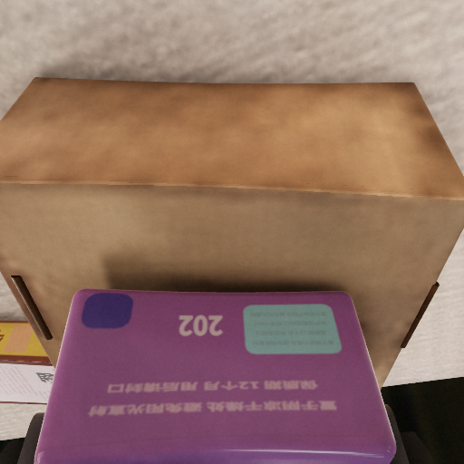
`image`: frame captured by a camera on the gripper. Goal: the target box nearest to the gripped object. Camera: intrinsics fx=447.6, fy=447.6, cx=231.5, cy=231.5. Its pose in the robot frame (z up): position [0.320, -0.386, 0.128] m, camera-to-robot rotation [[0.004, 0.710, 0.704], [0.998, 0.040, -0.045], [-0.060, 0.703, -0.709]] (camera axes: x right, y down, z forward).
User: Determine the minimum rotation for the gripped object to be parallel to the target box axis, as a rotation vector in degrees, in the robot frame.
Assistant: [5, 3, 0]

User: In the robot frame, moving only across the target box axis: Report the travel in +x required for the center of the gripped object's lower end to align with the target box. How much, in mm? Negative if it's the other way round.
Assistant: -11.1

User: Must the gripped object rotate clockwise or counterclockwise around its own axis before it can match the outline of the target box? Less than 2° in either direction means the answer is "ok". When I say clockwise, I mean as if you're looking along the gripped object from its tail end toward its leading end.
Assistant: ok

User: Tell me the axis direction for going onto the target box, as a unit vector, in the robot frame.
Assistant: [0.00, 0.00, -1.00]

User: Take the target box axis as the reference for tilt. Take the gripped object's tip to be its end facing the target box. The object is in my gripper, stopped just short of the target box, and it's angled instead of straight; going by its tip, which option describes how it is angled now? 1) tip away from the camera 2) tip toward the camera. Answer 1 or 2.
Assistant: 1

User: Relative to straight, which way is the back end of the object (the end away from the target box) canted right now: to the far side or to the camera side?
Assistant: Camera side

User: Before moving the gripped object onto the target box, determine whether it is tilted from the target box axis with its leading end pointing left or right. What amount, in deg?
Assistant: 4.9° left

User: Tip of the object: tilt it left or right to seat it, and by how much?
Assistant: Right by 4.9°

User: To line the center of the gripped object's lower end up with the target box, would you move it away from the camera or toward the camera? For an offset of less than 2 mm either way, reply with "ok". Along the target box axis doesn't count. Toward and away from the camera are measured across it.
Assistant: Toward

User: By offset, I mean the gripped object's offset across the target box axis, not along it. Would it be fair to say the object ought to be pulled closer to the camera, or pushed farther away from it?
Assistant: pulled
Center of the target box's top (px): (214, 314)
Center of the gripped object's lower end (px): (215, 351)
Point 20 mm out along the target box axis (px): (207, 380)
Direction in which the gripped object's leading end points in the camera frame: [-0.03, -0.67, 0.74]
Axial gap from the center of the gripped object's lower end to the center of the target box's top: 5.1 mm
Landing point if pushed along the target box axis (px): (217, 335)
